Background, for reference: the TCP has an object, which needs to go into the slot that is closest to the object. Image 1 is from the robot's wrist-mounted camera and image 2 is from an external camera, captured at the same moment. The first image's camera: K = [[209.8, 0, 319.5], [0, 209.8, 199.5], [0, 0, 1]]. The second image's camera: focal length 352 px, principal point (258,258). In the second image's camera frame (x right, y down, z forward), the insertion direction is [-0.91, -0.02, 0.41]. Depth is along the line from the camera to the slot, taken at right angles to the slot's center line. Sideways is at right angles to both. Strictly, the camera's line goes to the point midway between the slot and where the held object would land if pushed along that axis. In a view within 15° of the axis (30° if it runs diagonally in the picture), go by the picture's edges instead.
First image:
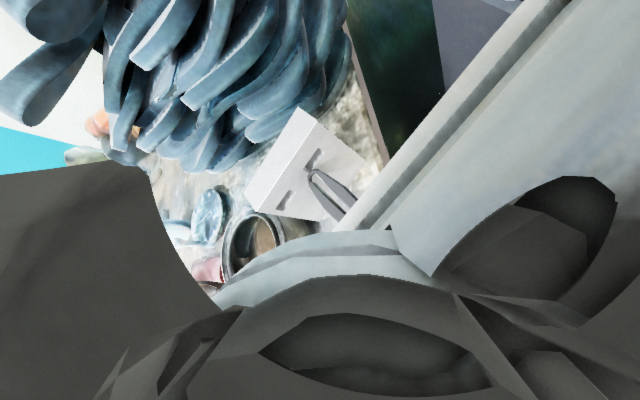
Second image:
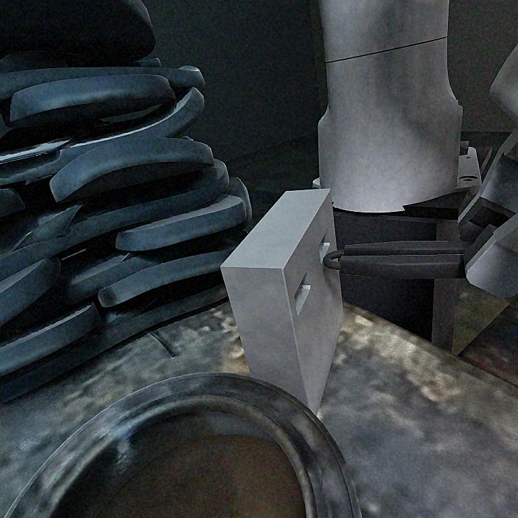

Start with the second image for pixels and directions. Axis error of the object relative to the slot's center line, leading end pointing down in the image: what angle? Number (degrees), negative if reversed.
1
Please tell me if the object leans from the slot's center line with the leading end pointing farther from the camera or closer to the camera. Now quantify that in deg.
1° farther
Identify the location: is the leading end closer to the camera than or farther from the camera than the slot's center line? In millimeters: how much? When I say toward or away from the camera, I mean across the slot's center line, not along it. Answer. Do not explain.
7.4 mm closer
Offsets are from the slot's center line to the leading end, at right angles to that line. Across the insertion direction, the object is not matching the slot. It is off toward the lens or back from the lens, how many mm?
Toward the lens, 7.4 mm.
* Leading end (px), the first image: (309,172)
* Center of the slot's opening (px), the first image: (314,161)
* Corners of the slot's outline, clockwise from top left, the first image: (318,147), (325,152), (310,173), (302,169)
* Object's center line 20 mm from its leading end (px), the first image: (323,186)
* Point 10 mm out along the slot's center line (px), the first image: (321,167)
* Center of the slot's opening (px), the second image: (324,245)
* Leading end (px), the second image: (322,259)
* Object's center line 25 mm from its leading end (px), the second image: (376,259)
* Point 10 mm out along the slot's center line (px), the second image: (344,245)
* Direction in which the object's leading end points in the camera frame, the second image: [-0.91, 0.00, 0.42]
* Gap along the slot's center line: 1.1 mm
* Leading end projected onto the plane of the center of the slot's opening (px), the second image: (320,259)
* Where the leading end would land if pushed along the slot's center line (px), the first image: (308,171)
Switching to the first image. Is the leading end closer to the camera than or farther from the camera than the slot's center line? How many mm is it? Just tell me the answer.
4.4 mm farther
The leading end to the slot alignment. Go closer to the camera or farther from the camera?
Closer
